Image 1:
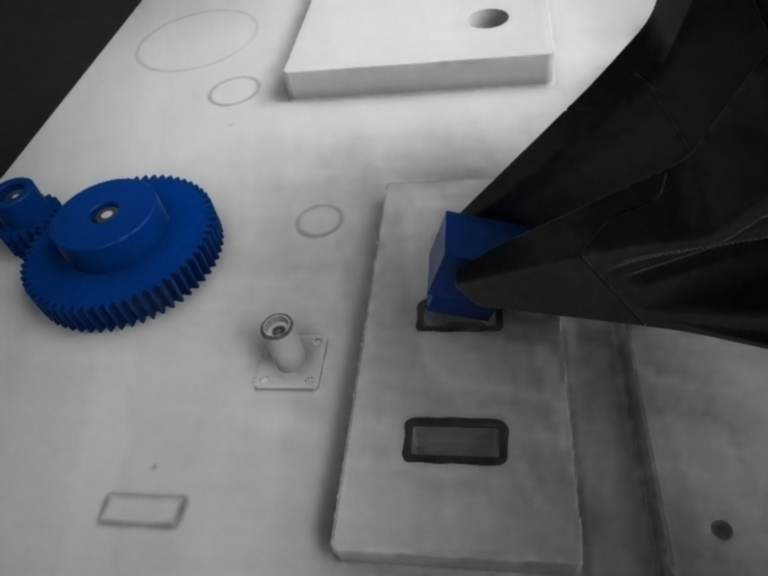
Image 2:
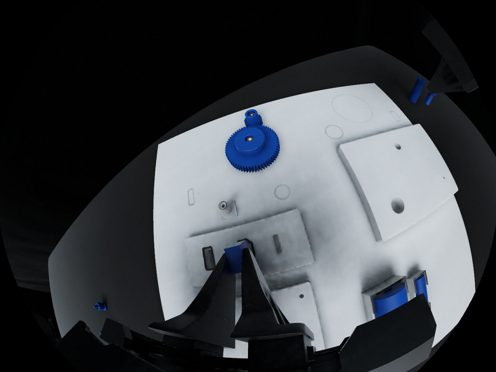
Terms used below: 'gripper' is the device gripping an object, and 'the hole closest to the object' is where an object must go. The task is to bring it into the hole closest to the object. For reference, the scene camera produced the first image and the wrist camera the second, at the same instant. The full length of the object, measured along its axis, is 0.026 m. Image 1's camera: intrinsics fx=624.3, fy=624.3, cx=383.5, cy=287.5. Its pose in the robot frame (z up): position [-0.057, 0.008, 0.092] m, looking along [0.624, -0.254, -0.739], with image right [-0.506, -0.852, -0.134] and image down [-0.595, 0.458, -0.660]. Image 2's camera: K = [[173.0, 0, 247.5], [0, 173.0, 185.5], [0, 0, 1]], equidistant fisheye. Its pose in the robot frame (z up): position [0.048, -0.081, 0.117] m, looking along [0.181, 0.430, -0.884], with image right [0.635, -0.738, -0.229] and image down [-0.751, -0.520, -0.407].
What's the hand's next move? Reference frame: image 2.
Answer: Tilt the object's tail end 2 deg to the right and 20 deg toward the top of the picture, pivoting on its leading end. Then push it straight in.
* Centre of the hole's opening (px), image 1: (459, 310)
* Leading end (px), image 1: (458, 302)
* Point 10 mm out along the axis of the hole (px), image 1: (457, 285)
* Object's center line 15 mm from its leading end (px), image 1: (475, 269)
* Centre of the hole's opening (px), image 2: (246, 250)
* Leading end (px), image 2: (245, 250)
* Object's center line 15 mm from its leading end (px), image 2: (240, 255)
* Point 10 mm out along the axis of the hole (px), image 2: (243, 250)
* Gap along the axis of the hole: 3 mm
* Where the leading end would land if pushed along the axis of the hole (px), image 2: (246, 250)
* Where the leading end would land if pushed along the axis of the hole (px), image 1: (458, 310)
